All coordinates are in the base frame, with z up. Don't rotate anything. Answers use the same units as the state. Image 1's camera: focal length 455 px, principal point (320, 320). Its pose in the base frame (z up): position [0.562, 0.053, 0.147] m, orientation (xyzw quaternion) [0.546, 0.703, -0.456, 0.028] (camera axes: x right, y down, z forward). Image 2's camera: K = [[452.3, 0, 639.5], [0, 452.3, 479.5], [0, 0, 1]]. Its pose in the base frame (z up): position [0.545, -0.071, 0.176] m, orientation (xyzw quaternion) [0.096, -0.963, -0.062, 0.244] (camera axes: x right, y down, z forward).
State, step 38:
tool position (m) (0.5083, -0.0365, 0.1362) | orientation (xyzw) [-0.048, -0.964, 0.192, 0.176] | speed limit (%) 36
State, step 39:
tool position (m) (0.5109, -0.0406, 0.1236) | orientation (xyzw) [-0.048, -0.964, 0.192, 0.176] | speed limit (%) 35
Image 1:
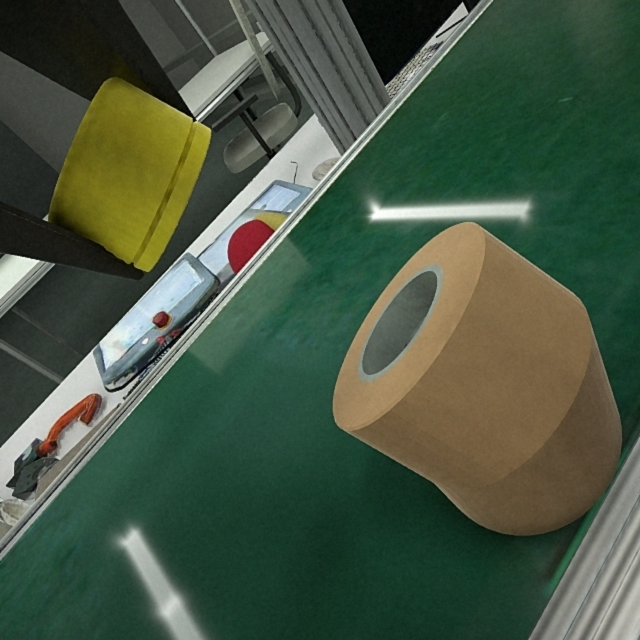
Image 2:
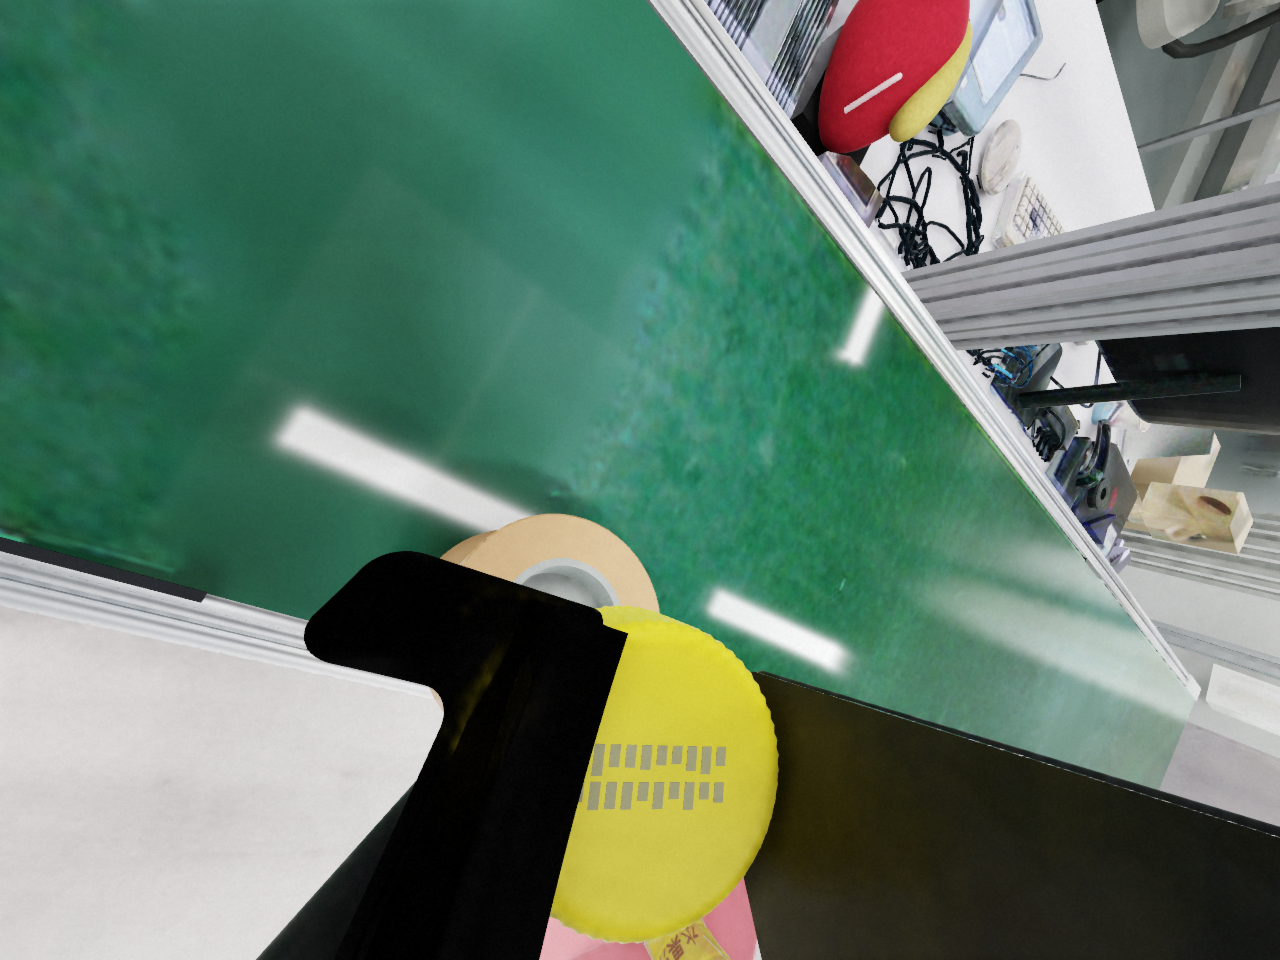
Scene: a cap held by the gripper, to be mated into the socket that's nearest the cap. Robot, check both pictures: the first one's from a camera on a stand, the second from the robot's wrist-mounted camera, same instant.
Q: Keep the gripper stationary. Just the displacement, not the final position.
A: (0.0000, 0.0000, 0.0000)
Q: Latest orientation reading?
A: [-0.048, -0.964, 0.192, 0.176]
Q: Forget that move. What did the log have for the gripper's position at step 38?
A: (0.5083, -0.0365, 0.1362)
